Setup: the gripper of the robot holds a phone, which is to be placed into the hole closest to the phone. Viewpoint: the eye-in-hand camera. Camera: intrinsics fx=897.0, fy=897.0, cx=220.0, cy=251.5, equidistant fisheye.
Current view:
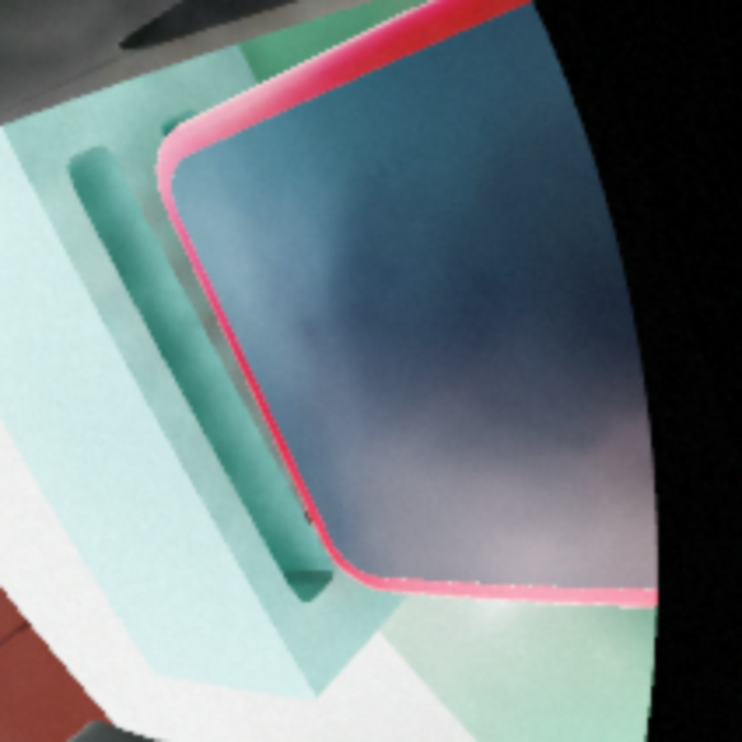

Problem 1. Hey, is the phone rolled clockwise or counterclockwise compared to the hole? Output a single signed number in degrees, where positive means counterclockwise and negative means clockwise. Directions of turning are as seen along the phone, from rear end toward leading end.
0

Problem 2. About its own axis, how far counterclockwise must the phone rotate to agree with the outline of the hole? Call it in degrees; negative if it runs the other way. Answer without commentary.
0

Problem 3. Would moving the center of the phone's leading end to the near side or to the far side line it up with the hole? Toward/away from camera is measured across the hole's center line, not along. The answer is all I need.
Near side

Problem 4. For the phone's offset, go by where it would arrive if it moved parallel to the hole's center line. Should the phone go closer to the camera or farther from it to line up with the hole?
Closer

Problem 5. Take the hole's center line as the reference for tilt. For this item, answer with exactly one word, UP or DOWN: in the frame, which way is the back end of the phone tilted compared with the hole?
DOWN

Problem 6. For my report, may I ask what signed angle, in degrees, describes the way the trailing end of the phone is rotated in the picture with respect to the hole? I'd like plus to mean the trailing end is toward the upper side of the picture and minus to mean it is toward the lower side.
-5°
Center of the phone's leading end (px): [258, 375]
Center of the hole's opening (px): [205, 383]
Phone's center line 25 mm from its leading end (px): [372, 359]
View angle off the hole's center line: 38 deg
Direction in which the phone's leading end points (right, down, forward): [-0.62, 0.19, 0.76]
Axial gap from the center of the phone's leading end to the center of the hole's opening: 5.0 mm
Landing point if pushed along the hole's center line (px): [239, 380]
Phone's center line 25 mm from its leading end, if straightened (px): [369, 344]
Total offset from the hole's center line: 7.2 mm
